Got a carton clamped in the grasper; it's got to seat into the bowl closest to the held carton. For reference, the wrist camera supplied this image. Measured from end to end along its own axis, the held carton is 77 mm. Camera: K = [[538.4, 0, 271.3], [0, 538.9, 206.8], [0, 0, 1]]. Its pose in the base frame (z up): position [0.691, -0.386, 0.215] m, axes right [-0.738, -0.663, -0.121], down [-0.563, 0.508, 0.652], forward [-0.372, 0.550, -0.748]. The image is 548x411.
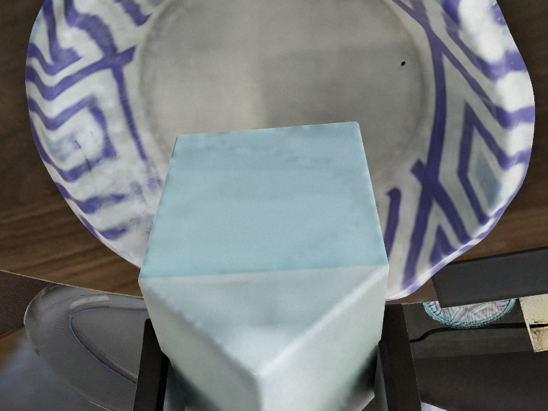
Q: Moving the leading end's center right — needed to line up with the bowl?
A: no
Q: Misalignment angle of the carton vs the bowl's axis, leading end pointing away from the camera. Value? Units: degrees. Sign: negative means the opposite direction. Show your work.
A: Leading end at [274, 197]
50 mm back along its center line: [272, 333]
If it were straight, that would be at [249, 333]
The difference has a component of 2.9 px closer to the camera
At about 2.53 px/mm, that's 2.9 / 2.53 = 1.1 mm
Its back end leans asin(1.1 / 50) = 1° that way, so its leading end points farther from the camera
Answer: 1
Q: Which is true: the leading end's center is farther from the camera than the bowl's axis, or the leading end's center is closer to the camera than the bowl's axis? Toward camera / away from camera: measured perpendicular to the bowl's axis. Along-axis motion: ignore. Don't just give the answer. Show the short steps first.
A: Leading end at [274, 197], bowl at [266, 170]
Gap along the axis ≈ 5.1 mm
Pushed straight in, it lands at [276, 186]
Its miss has a component of 13.8 px farther from the camera
Scale that way ≈ 2.54 px/mm
Offset = 13.8 / 2.54 = 5.4 mm
Answer: farther
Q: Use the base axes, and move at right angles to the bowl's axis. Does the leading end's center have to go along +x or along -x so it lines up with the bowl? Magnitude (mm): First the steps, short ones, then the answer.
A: Move right ≈ -3.9 mm, along [-0.84, -0.55, 0.00]
Move farther from the camera ≈ -5.4 mm, along [-0.55, 0.84, 0.00]
x: -3.9 × -0.84 + -5.4 × -0.55 = 6.2 mm
Answer: 6.2 mm +x
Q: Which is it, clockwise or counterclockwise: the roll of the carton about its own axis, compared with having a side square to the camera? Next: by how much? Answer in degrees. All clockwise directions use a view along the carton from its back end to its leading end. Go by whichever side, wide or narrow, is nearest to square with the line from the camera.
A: 5° counterclockwise
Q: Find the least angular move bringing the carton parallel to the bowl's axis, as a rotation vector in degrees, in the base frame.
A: [-4, 4, 0]
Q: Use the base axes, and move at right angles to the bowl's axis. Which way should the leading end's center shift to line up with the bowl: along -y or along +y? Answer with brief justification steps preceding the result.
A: Move right ≈ -3.9 mm, along [-0.84, -0.55, 0.00]
Move farther from the camera ≈ -5.4 mm, along [-0.55, 0.84, 0.00]
y: -3.9 × -0.55 + -5.4 × 0.84 = -2.4 mm
Answer: -y
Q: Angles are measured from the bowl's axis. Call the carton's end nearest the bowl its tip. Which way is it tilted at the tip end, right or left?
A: left
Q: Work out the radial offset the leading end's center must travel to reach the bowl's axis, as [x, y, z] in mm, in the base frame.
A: [6.3, -2.4, 0.0]
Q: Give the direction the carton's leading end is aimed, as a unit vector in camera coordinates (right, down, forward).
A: [0.01, -0.65, 0.76]
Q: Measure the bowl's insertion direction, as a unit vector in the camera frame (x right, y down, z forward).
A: [0.12, -0.65, 0.75]
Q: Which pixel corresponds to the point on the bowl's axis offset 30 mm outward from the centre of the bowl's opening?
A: [252, 239]
